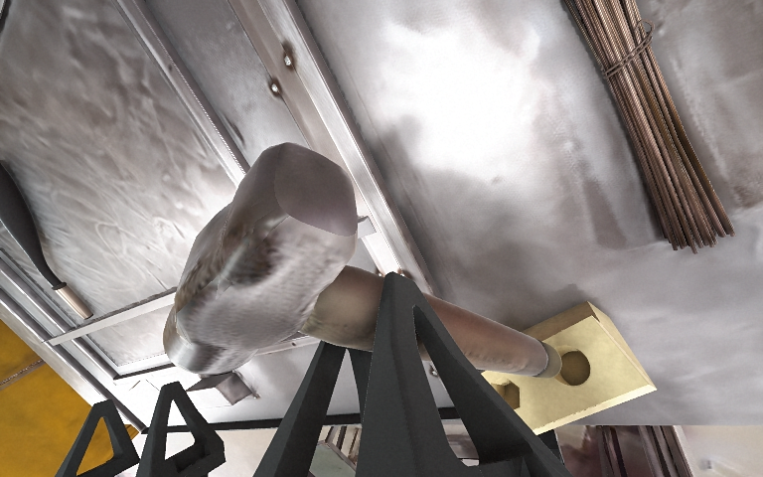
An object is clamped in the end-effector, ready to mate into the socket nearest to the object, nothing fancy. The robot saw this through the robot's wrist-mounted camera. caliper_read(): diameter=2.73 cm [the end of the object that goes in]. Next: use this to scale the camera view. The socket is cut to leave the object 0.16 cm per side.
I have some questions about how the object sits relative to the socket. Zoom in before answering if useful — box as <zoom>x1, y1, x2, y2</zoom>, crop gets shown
<zoom>450, 290, 600, 440</zoom>
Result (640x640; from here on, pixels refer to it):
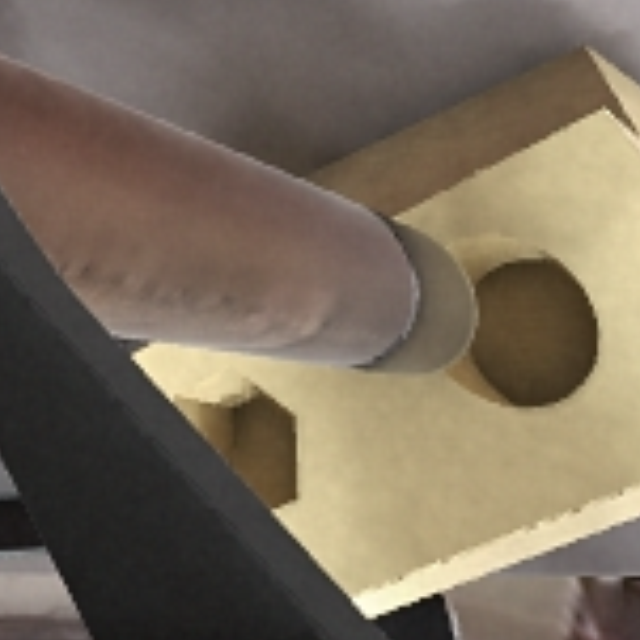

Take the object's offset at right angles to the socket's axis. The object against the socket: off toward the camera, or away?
away

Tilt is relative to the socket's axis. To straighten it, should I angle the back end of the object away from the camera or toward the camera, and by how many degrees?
Away from the camera, 1.5 degrees

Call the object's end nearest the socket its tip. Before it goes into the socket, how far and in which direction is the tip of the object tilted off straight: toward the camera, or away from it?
1.5° away from the camera

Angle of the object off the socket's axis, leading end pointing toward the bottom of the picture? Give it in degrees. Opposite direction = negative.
-2.3

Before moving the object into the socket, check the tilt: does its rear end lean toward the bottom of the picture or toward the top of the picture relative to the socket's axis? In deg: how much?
Down, 2.3°
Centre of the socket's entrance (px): [502, 318]
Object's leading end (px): [400, 299]
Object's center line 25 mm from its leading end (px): [350, 285]
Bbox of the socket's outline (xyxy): [415, 235, 599, 407]
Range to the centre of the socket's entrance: 29.4 cm
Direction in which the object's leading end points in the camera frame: [0.71, 0.36, 0.60]
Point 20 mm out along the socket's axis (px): [467, 303]
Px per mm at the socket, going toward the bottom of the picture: 5.3
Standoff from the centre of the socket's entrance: 18.1 mm
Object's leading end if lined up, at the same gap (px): [470, 304]
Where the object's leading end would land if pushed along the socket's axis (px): [435, 312]
